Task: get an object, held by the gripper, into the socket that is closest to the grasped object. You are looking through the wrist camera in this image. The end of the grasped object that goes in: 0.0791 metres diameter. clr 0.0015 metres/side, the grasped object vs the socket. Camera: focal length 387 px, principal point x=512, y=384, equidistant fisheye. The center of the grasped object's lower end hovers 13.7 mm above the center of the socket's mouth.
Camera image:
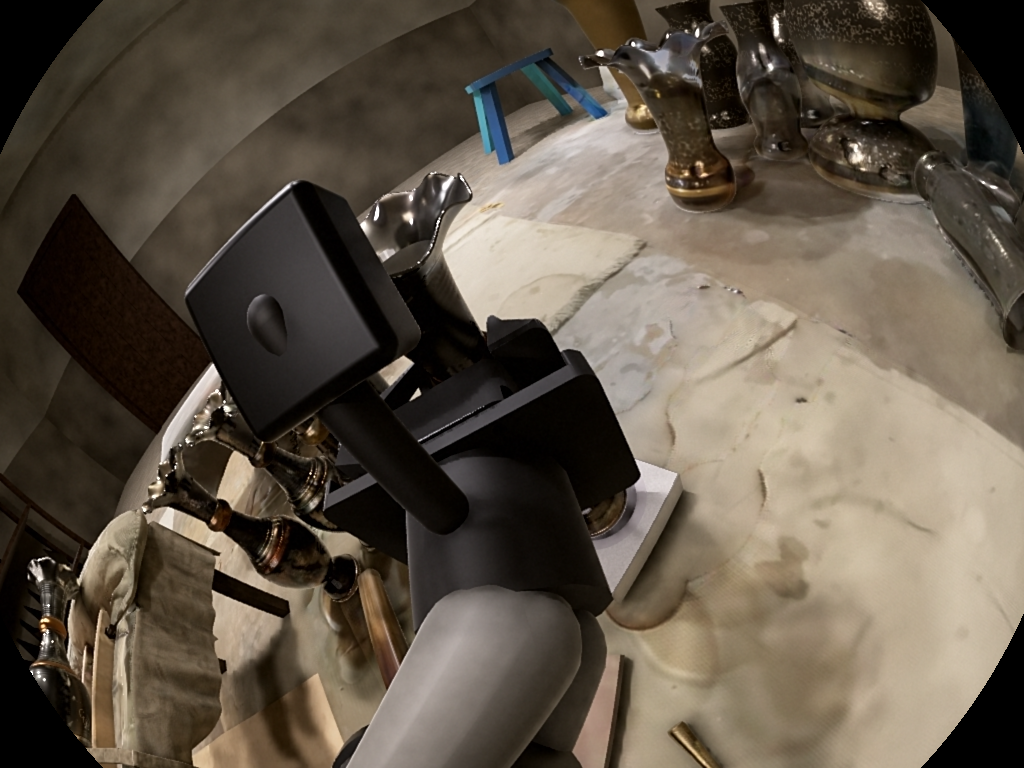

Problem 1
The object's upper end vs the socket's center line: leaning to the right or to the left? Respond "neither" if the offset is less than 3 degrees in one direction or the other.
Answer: neither

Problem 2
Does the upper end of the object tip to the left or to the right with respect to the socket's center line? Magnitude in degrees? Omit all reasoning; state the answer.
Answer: right, 1 degree

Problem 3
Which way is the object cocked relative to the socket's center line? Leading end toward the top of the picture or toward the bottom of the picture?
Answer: up

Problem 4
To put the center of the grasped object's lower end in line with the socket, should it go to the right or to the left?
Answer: right

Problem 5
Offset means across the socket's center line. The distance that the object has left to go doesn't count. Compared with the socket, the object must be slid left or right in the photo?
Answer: Right

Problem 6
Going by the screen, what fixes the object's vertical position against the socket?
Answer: Bring it higher

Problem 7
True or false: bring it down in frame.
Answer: False

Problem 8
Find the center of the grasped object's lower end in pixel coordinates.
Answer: x=587, y=499

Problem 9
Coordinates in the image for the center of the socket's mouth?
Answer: x=596, y=501

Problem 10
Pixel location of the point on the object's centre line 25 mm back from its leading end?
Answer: x=580, y=491

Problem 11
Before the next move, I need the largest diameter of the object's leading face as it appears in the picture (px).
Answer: 81 px

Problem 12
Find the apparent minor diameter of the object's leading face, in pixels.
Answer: 72 px

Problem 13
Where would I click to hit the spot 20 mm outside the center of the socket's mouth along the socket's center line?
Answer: x=590, y=493

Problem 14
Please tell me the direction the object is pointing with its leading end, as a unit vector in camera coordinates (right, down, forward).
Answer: [0.44, 0.56, 0.70]

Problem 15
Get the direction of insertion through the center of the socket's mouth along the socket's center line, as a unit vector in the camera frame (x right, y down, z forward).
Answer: [0.46, 0.61, 0.64]

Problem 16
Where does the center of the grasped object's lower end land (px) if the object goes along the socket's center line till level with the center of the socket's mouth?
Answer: x=592, y=504
